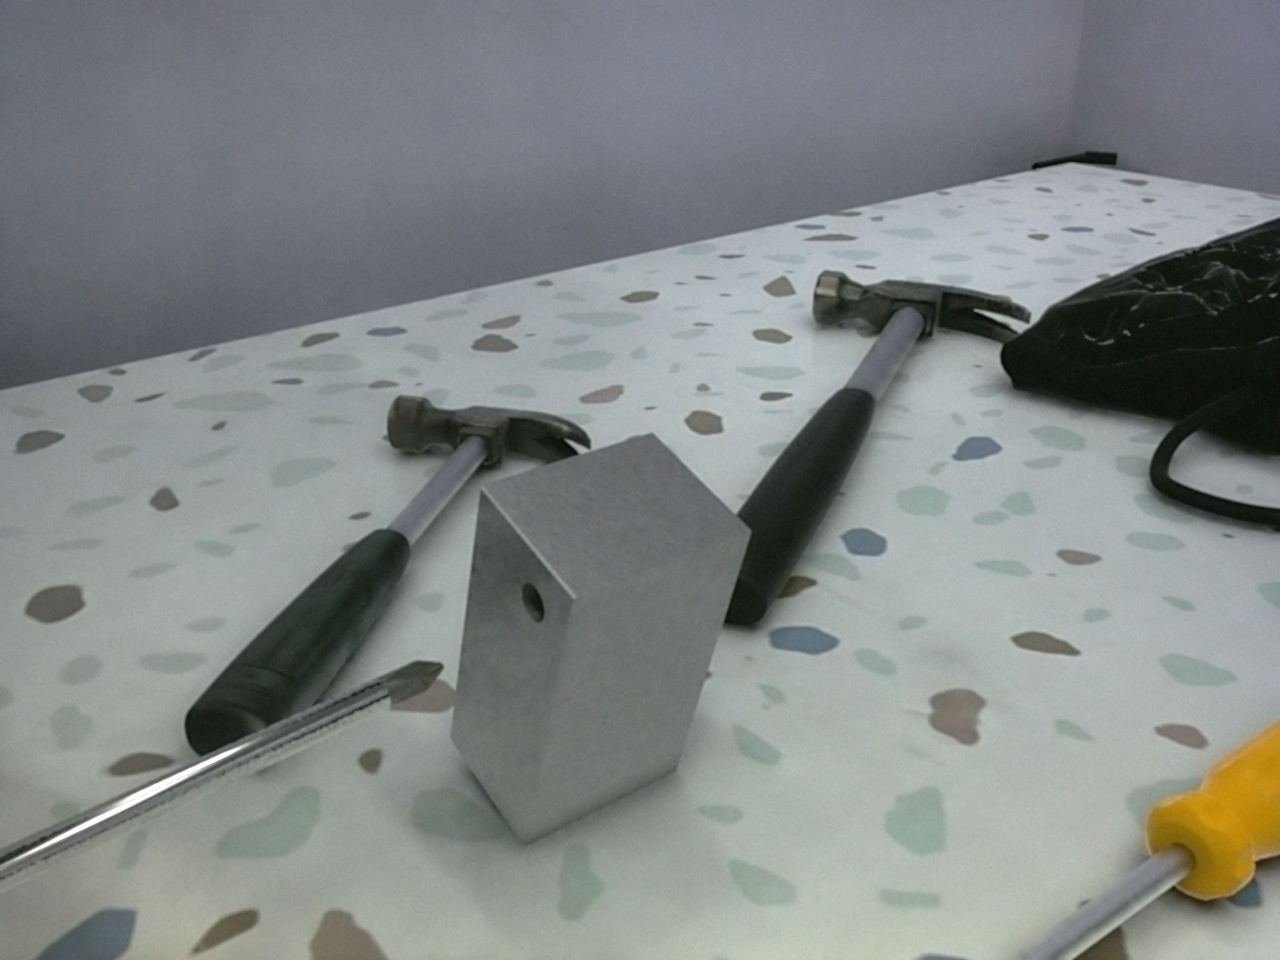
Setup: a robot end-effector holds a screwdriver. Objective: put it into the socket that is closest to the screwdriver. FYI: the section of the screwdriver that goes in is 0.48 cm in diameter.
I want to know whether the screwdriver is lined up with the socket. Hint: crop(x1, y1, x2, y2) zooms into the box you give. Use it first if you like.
crop(210, 480, 620, 890)
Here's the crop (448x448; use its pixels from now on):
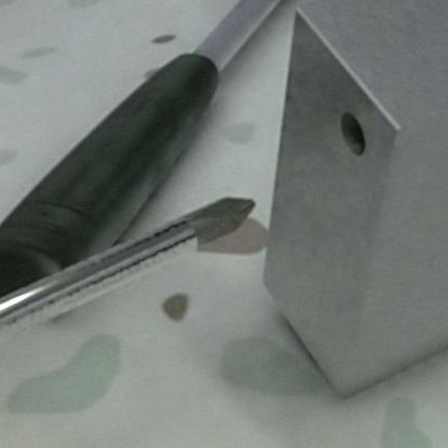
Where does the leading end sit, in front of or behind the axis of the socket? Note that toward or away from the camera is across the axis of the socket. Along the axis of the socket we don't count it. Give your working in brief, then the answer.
Leading end at (253, 203), socket at (353, 134)
Gap along the axis ≈ 16.9 mm
Pushed straight in, it lands at (358, 162)
Its miss has a component of 5.0 px away from the viewer
Scale that way ≈ 3.09 px/mm
Offset = 5.0 / 3.09 = 1.6 mm
Answer: behind
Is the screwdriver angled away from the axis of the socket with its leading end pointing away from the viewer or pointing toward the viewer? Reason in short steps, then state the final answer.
Leading end at (253, 203)
30 mm back along its center line: (50, 297)
If it were straight, that would be at (39, 286)
The difference has a component of 5.1 px toward the viewer
At about 1.87 px/mm, that's 5.1 / 1.87 = 2.7 mm
Its tail end leans asin(2.7 / 30) = 5° that way, so its leading end points away from the viewer
Answer: away
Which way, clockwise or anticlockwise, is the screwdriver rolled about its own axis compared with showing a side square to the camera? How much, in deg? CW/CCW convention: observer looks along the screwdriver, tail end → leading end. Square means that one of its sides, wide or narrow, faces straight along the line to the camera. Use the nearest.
35 deg anticlockwise
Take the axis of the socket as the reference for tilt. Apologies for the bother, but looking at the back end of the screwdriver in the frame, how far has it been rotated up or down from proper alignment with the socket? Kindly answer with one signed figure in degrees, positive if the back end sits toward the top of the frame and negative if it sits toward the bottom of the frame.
-3°
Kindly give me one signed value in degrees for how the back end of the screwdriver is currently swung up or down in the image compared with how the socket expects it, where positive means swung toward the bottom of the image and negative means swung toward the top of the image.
+3°
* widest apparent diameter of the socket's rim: 46 px
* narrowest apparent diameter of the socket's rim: 20 px
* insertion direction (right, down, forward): [0.80, -0.27, 0.54]
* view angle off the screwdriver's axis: 64 deg
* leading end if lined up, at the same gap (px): (247, 173)
